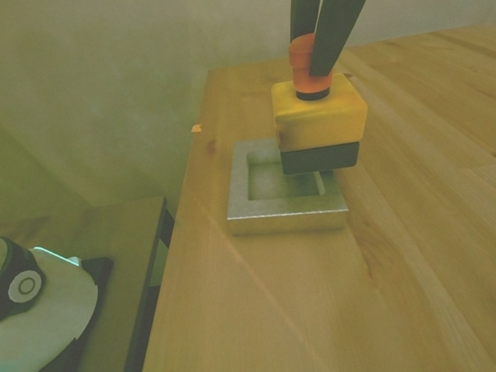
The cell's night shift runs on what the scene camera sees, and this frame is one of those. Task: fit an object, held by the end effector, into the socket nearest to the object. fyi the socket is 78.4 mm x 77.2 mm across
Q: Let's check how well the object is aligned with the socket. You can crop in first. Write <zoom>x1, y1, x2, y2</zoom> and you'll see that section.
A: <zoom>196, 0, 496, 300</zoom>
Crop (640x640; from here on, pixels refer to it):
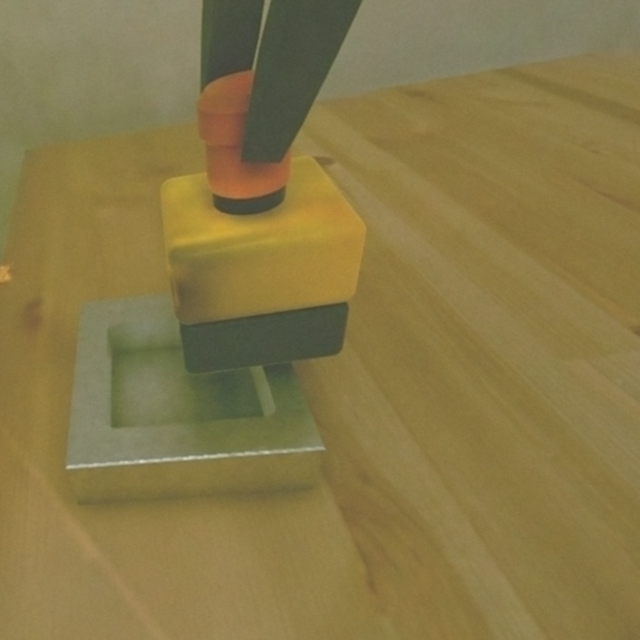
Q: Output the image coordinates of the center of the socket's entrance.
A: x=181, y=364
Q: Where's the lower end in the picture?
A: x=249, y=322
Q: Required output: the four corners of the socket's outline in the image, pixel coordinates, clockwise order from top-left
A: x=107, y=324, x=243, y=310, x=278, y=415, x=104, y=429
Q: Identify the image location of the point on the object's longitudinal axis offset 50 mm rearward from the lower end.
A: x=247, y=232
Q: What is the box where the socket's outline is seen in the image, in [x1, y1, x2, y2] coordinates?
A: [104, 310, 278, 429]
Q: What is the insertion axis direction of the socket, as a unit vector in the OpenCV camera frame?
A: [0.14, 0.69, 0.71]
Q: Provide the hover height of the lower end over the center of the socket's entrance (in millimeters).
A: 6.4 mm
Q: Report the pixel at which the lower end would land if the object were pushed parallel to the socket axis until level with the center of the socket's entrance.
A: x=248, y=332
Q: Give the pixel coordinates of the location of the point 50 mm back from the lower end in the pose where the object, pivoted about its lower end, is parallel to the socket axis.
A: x=258, y=231
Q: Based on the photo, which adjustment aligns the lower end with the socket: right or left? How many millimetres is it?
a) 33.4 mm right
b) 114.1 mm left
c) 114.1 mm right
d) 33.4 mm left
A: d
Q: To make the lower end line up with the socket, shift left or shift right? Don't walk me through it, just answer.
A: left
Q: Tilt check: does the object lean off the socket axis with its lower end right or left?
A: right
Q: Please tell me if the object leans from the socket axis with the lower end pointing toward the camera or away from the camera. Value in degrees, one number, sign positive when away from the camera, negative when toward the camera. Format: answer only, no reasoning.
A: -0.7
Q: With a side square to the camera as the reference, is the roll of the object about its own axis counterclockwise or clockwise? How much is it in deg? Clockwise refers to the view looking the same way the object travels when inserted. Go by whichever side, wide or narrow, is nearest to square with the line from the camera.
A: counterclockwise, 9.4°
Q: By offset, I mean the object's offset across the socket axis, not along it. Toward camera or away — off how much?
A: 25.5 mm away from the camera.
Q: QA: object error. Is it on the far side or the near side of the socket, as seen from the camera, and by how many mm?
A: Far side, 25.5 mm
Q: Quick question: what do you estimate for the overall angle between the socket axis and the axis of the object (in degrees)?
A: 5.1°
